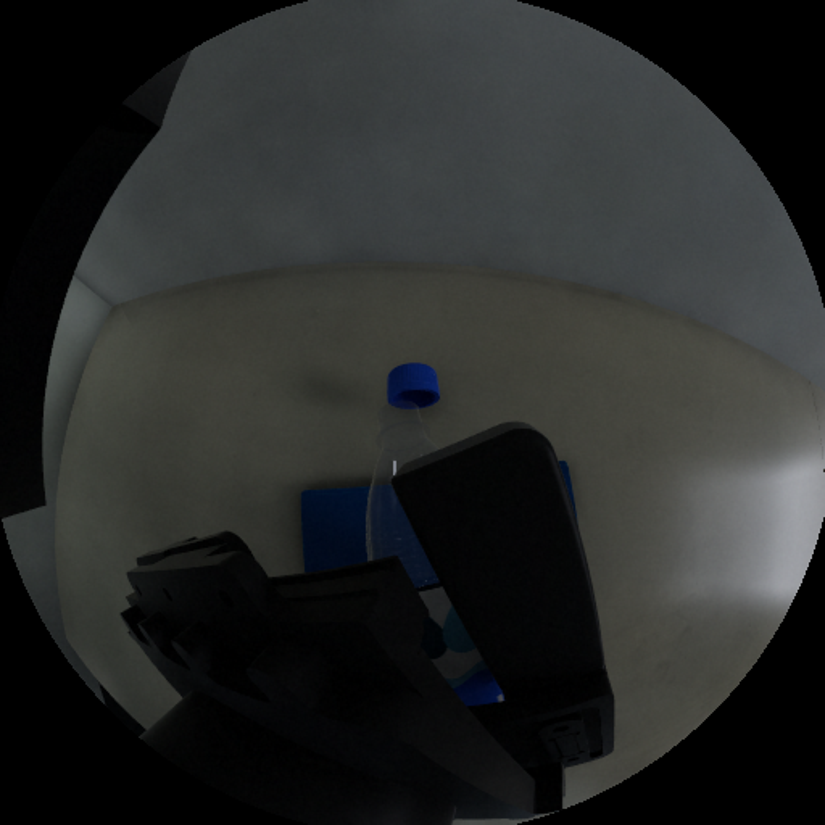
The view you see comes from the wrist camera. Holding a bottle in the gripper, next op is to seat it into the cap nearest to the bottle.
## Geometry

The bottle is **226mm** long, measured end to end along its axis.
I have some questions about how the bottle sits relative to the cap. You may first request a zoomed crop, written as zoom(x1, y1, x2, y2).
zoom(320, 330, 490, 500)
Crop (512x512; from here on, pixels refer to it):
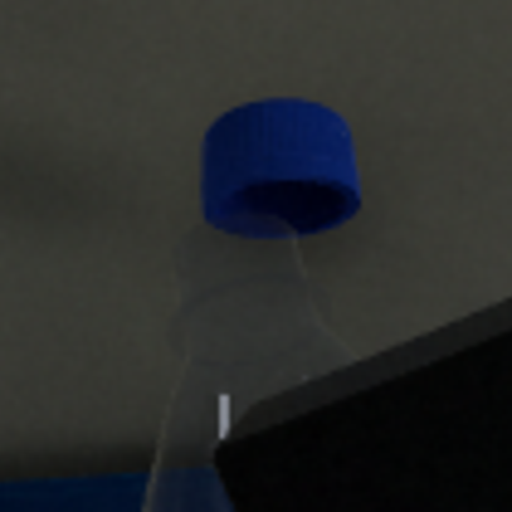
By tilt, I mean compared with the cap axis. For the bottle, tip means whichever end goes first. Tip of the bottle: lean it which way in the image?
Right
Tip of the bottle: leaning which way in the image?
Left
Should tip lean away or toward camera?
toward
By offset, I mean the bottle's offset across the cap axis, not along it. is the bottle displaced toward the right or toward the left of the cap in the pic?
toward the left
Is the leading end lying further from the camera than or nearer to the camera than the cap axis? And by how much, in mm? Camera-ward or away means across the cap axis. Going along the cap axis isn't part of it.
Hard to tell from this view: somewhere between 4 mm nearer and 6 mm further. A closer look or another angle would help.
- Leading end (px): (233, 251)
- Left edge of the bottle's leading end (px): (170, 263)
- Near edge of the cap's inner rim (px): (282, 180)
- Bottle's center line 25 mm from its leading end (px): (259, 361)
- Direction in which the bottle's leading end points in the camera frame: [-0.22, -0.81, 0.55]
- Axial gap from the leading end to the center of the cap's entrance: 7 mm
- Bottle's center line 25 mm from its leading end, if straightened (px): (239, 374)
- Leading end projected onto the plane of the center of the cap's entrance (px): (231, 218)
